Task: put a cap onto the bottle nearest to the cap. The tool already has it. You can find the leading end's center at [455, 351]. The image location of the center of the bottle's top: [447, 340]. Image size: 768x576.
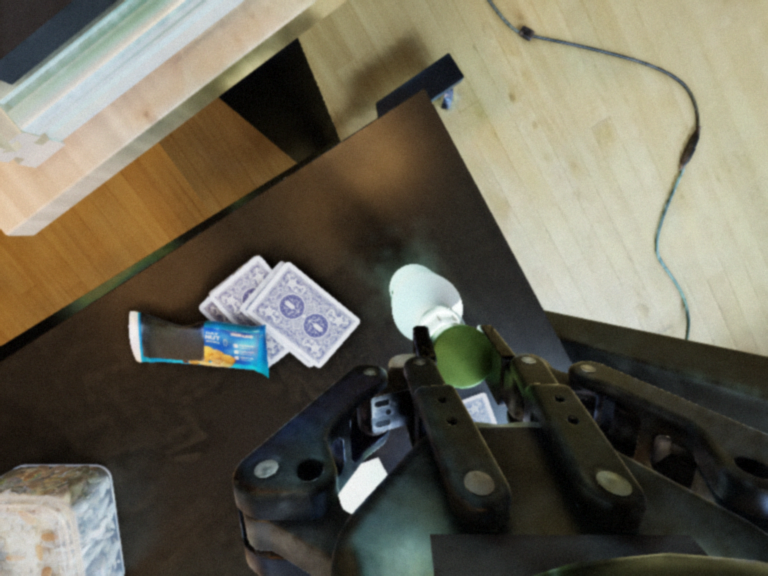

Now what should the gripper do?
Swing the cap's back end 3 degrees right and 13 degrees down in the image, pivoting on its leading end. Shift the cap 2.7 mm left and 3.6 mm up in the image. Then push it straight on.
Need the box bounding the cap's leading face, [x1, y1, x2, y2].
[426, 323, 484, 380]
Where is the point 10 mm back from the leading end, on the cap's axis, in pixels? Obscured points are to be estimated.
[459, 355]
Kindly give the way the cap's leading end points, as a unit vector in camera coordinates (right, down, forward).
[0.03, 0.05, 1.00]
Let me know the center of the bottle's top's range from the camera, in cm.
16.7 cm
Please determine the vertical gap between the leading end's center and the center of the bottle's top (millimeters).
5.5
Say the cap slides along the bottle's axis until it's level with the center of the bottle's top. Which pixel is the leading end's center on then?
[452, 347]
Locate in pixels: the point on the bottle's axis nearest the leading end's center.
[450, 344]
